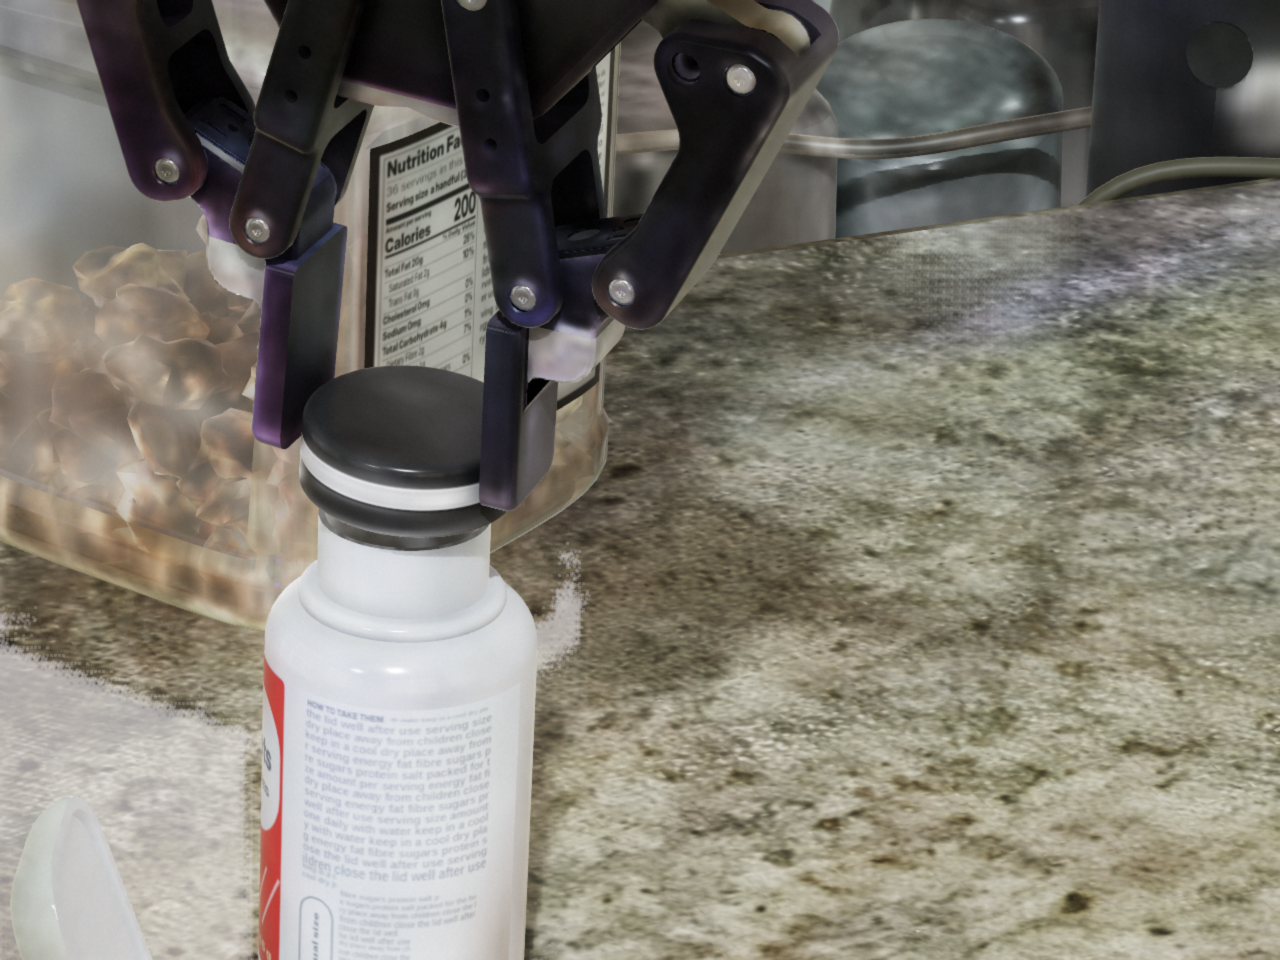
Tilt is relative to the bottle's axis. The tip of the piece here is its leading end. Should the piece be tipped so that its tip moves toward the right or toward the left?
Its tip should move toward the right.
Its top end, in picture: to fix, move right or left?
left
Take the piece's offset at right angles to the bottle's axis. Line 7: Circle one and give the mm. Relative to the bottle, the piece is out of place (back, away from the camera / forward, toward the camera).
Forward, toward the camera, 4.5 mm
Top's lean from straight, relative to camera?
5° toward the camera.
